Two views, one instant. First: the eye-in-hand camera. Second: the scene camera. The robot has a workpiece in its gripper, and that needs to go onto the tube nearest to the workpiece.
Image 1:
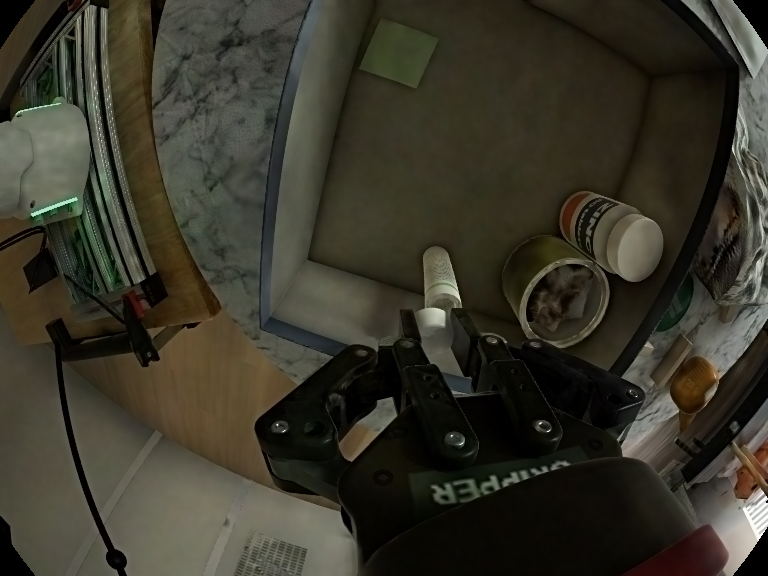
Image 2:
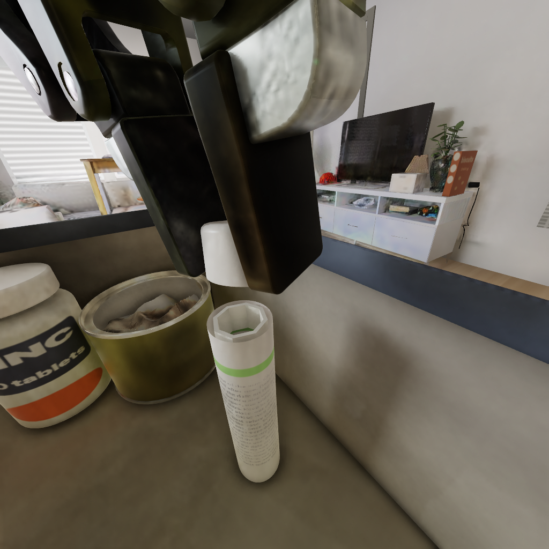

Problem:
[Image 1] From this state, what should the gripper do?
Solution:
Swing the workpiece's tail end 4.5 deg to the left and 9.6 deg nearer to the camera, pivoting on its leading end. Shift the workpiece 9.2 mm to the right and 3.9 mm further from the camera. Then guide it straight on.
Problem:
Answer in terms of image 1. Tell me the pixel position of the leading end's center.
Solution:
(429, 324)
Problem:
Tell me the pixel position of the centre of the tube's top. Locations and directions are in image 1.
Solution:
(443, 309)
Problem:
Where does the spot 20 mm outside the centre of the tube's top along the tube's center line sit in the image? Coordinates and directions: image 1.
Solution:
(446, 326)
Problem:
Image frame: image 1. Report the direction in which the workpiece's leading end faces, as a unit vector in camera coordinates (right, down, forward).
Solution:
[-0.01, -0.56, 0.83]
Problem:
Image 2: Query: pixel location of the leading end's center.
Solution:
(251, 272)
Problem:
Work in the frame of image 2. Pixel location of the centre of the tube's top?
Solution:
(240, 318)
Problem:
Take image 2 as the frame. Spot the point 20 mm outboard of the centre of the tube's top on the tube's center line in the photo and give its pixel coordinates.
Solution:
(232, 267)
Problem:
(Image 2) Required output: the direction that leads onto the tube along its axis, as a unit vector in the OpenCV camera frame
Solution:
[0.04, 0.89, 0.46]
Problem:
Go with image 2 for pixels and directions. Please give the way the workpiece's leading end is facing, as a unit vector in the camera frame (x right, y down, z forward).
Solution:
[0.04, 0.96, 0.28]
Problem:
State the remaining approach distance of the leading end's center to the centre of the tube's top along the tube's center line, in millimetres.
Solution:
21.7 mm
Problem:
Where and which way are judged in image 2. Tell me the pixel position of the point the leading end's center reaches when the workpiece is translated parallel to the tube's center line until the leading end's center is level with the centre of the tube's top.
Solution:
(257, 332)
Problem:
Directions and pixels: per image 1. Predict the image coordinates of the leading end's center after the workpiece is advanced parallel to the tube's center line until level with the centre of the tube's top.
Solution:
(428, 305)
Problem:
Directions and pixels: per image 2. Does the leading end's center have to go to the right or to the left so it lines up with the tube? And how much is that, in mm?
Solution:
Left, 5.1 mm
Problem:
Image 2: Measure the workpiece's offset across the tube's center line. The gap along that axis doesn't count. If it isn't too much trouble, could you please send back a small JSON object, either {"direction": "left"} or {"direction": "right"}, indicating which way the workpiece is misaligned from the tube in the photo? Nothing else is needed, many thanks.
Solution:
{"direction": "right"}
